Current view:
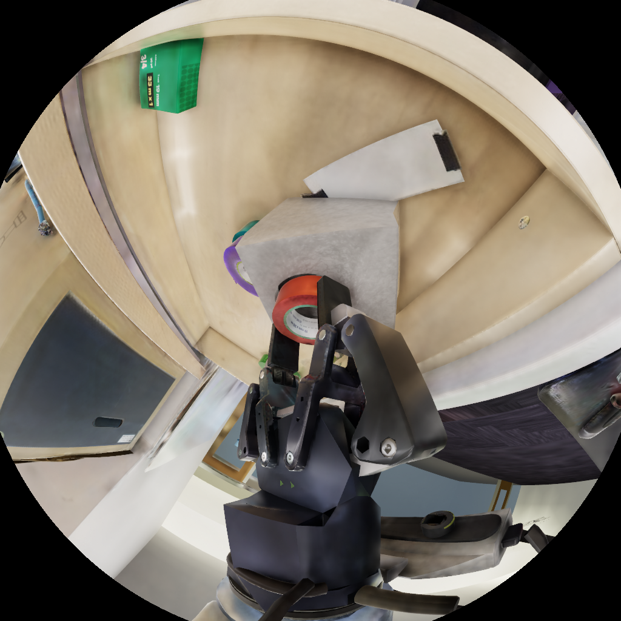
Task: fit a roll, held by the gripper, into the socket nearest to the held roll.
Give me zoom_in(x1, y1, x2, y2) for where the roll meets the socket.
zoom_in(220, 200, 390, 370)
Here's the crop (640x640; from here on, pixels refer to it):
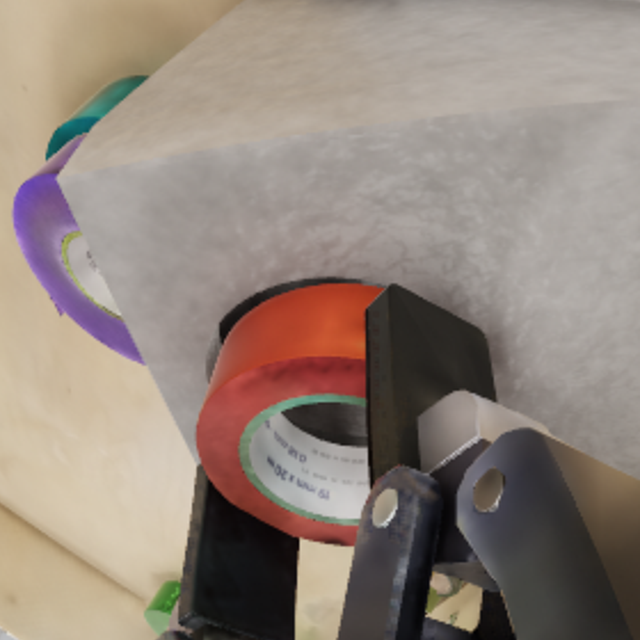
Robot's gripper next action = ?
Move the roll 2.2 mm left and 0.7 mm to the far side. Then push it straight in.
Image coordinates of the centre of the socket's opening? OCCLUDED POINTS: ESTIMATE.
(341, 387)
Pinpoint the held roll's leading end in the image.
(352, 390)
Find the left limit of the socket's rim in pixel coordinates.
(204, 363)
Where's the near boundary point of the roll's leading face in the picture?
(371, 282)
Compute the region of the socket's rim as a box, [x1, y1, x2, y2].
[205, 277, 477, 476]
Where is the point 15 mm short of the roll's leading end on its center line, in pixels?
(343, 449)
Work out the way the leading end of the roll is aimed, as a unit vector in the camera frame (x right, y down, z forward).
[0.12, -0.73, 0.67]
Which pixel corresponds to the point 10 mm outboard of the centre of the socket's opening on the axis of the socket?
(334, 425)
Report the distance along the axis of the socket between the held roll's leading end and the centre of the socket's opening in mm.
0.9 mm
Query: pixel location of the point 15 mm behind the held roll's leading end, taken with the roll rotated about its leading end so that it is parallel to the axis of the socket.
(342, 449)
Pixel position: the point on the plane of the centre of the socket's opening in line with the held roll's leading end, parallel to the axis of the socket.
(353, 386)
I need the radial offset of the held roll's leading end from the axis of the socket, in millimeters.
2.4 mm
